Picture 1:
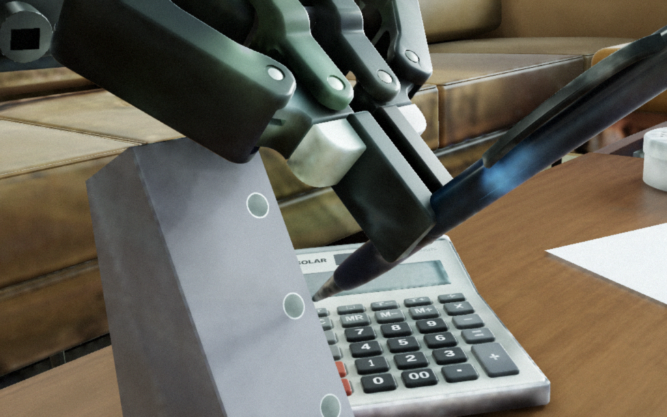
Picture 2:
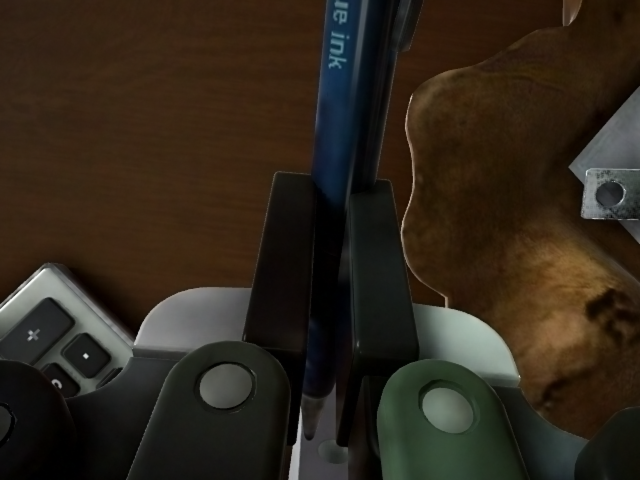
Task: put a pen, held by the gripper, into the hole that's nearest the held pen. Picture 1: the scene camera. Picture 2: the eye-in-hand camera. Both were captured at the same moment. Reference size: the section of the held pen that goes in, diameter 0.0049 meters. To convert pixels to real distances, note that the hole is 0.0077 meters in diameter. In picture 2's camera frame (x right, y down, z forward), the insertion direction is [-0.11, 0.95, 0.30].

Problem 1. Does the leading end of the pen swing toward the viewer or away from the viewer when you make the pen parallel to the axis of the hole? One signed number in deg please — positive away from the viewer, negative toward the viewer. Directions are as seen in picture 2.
-12
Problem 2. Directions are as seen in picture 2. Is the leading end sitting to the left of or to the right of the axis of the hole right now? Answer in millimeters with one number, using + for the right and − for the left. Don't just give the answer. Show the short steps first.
Leading end at (308, 438), hole at (334, 451)
Gap along the axis ≈ 2.5 mm
Pushed straight in, it lands at (307, 447)
Its miss has a component of 27.4 px to the left
Scale that way ≈ 4.31 px/mm
Offset = 27.4 / 4.31 = 6.4 mm
=> -6.4
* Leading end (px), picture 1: (313, 299)
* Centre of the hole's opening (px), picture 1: (293, 305)
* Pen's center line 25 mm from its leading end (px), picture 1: (357, 269)
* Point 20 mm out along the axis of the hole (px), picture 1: (333, 295)
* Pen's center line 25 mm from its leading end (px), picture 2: (319, 358)
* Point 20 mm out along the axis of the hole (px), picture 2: (345, 377)
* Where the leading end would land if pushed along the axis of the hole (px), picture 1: (308, 301)
